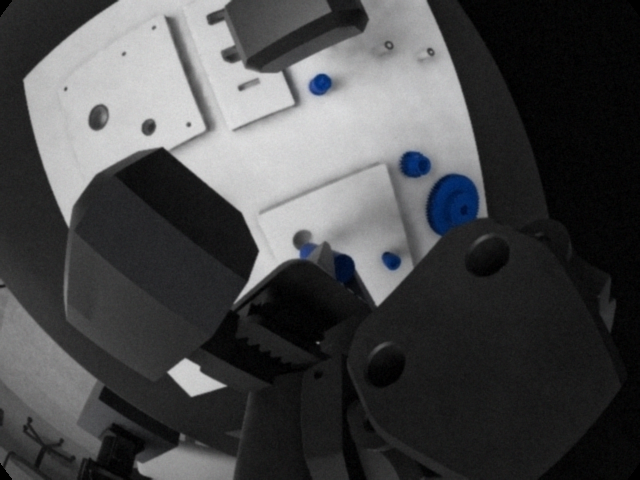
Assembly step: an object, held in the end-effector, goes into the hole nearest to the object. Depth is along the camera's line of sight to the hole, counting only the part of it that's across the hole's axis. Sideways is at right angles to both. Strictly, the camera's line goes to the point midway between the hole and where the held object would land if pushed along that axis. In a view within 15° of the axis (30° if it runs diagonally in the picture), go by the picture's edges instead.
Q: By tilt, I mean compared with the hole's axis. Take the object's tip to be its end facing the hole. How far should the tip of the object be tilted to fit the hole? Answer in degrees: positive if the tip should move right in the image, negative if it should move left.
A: +13°
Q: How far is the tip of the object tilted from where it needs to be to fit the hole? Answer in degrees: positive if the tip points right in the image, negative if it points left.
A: -13°
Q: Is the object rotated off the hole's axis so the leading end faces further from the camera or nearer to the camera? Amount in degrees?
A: further, 5°
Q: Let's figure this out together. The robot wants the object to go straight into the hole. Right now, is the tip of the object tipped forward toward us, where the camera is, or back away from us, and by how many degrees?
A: Back away from us, 5 degrees.
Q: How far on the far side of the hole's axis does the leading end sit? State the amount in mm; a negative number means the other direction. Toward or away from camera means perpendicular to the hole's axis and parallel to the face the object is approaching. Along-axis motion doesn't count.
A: +4.3
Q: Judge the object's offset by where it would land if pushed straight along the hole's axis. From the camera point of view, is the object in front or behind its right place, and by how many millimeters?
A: Behind, 4.3 mm
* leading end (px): [310, 254]
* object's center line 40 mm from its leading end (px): [335, 265]
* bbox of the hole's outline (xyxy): [292, 229, 314, 251]
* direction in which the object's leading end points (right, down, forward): [-0.38, -0.12, 0.92]
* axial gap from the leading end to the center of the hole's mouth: 18.4 mm
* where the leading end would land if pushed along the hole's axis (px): [305, 245]
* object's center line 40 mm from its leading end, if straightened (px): [323, 279]
